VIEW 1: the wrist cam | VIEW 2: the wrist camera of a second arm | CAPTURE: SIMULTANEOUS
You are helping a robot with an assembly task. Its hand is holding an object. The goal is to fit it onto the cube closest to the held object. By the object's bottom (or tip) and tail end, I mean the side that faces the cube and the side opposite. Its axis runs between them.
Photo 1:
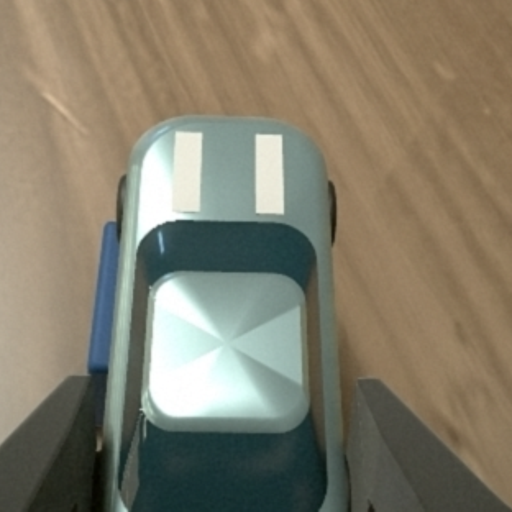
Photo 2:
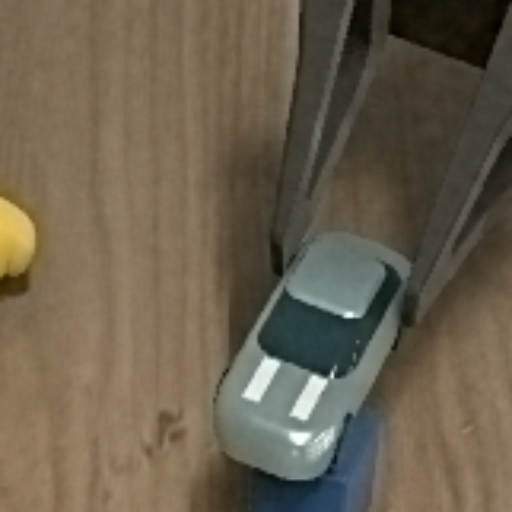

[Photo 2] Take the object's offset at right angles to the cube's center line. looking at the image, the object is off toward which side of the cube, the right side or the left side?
the left side

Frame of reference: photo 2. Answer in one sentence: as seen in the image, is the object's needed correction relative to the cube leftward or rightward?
Its needed correction is rightward.

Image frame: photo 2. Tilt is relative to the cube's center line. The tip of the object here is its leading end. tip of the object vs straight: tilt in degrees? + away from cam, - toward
+2°

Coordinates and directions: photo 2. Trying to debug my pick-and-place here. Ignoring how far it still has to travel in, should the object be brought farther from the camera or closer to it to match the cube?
Closer

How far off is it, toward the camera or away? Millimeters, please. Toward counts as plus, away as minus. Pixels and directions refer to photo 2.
-12.6 mm

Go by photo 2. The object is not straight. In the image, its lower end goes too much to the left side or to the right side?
left
